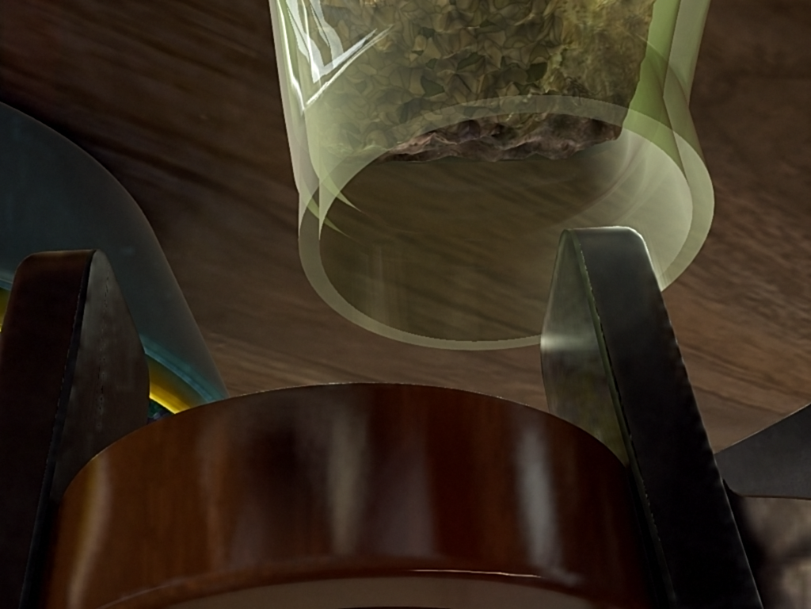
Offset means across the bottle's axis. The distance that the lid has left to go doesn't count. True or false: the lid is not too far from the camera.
False
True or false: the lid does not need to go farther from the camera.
True
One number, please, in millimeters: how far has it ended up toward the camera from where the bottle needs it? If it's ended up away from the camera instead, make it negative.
-2 mm
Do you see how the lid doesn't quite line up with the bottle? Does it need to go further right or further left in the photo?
It needs to go further right.
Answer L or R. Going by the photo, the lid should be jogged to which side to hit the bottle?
R
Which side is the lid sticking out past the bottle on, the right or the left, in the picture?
left
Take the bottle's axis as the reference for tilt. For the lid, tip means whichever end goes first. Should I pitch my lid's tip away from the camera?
No.
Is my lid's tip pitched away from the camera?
Yes.
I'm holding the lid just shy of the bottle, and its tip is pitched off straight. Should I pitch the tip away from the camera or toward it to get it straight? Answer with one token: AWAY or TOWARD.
TOWARD
